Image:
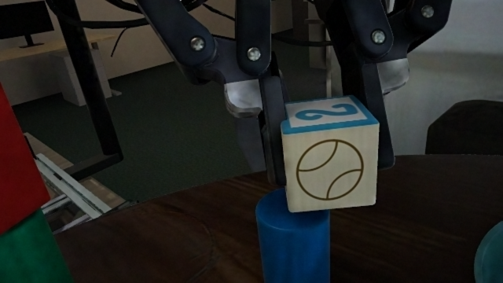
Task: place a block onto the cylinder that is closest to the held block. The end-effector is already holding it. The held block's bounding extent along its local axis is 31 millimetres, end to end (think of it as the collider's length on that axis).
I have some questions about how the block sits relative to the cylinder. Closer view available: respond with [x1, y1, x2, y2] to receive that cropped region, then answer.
[210, 13, 480, 283]
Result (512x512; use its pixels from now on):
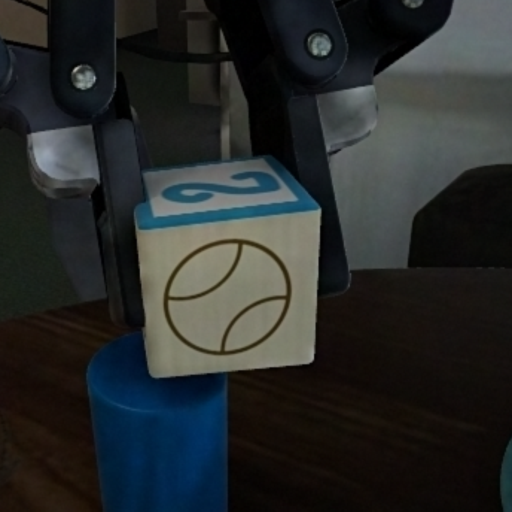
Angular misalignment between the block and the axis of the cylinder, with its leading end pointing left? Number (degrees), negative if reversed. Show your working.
Leading end at (217, 329)
30 mm back along its center line: (214, 190)
If it were straight, that would be at (215, 191)
The difference has a component of 0.9 px left
At about 5.6 px/mm, that's 0.9 / 5.6 = 0.2 mm
Its top leans asin(0.2 / 30) = 0° that way
Final answer: 0
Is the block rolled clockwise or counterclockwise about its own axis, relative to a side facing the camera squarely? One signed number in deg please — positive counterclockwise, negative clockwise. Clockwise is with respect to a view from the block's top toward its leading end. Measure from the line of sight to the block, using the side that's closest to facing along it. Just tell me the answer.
11
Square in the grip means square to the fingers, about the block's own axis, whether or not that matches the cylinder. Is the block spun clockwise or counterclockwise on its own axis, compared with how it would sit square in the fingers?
clockwise
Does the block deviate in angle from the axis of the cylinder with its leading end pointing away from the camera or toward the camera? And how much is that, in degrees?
toward, 1 deg
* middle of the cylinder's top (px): (155, 366)
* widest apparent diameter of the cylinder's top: 139 px
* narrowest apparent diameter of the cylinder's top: 85 px
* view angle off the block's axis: 57 deg
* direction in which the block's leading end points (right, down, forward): [0.11, 0.90, 0.42]
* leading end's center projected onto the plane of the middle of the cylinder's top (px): (217, 363)
